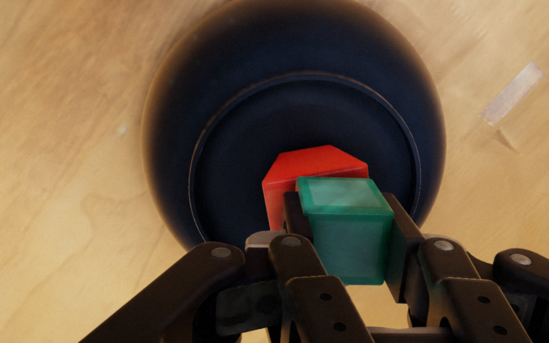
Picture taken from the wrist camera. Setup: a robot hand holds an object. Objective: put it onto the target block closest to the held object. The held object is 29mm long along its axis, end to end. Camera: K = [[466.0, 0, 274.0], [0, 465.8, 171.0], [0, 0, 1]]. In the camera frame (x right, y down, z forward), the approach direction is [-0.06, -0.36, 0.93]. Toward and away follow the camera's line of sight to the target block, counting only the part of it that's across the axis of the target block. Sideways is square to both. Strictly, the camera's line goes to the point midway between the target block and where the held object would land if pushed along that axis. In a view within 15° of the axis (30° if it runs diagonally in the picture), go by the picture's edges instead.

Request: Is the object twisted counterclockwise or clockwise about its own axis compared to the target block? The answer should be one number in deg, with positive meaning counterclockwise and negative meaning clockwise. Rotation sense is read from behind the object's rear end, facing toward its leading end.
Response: -12

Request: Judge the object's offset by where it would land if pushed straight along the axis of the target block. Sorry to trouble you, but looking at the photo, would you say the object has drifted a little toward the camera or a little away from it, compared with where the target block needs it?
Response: toward

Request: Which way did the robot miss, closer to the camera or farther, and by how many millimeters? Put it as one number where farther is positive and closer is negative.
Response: -3.1 mm

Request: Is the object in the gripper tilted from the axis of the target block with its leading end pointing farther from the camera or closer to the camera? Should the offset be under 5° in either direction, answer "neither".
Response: neither

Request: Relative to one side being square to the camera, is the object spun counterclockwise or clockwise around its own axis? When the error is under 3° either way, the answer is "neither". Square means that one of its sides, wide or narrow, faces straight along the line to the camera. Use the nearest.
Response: Clockwise
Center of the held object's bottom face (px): [331, 210]
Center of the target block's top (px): [321, 218]
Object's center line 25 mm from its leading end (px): [343, 243]
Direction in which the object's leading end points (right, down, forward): [-0.05, -0.35, 0.93]
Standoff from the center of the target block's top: 2.1 mm
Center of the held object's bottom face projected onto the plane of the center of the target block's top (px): [330, 207]
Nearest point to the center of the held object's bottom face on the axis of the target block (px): [322, 221]
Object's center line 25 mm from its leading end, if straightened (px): [344, 243]
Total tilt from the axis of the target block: 1°
